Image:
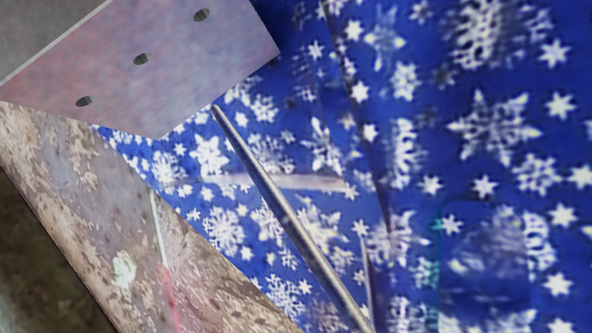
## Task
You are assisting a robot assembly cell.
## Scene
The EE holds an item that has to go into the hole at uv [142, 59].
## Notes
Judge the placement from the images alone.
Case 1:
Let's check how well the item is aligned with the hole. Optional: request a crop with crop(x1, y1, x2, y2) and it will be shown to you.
crop(70, 0, 310, 240)
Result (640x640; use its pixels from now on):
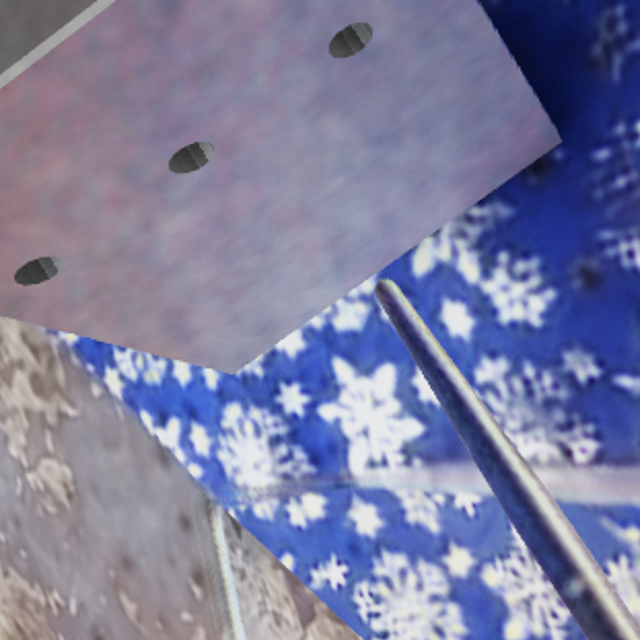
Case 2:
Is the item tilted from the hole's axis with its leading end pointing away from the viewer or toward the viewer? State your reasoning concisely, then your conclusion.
If it were straight, the item would be seen about 69° from end-on
It's seen about 63° from end-on
Its tail end leans 69 - 63 = 6° toward the viewer, so its leading end points away from the viewer
So: Away
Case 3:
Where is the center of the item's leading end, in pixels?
[378, 279]
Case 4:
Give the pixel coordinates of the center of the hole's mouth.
[191, 158]
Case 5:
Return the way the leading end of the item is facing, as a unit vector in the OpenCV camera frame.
[-0.55, -0.80, 0.25]
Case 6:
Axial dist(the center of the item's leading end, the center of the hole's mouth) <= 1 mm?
No
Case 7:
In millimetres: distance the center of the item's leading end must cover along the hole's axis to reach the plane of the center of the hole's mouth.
22.3 mm
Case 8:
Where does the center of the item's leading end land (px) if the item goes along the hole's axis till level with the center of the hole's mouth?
[273, 111]
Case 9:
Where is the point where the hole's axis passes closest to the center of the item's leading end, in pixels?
[296, 328]
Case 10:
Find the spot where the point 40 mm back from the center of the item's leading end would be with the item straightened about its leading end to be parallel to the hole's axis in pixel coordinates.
[584, 604]
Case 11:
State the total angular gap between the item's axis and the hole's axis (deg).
6°
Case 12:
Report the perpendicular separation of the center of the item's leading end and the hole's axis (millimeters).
9.9 mm
